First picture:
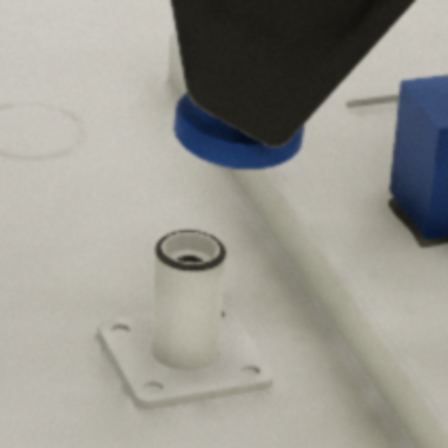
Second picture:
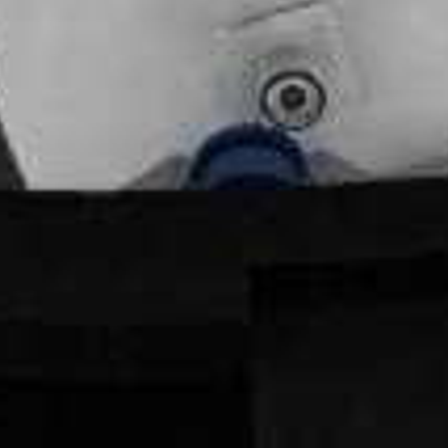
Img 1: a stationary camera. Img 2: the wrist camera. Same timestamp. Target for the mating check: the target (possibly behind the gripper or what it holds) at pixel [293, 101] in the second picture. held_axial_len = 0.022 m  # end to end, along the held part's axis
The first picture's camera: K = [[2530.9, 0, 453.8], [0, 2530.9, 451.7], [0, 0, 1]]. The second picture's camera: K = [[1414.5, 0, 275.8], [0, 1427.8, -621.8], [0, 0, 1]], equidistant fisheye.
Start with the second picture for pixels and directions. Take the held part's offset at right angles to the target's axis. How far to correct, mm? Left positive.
-5.9 mm
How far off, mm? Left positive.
5.9 mm
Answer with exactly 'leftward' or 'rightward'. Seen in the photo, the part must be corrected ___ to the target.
rightward
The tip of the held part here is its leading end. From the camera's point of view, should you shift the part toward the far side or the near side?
The near side
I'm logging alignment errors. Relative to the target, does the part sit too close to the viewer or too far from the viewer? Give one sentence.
It sits too far from the viewer.
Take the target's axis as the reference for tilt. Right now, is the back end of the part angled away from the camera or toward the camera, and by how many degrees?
Away from the camera, 3 degrees
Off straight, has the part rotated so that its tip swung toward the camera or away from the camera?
Toward the camera
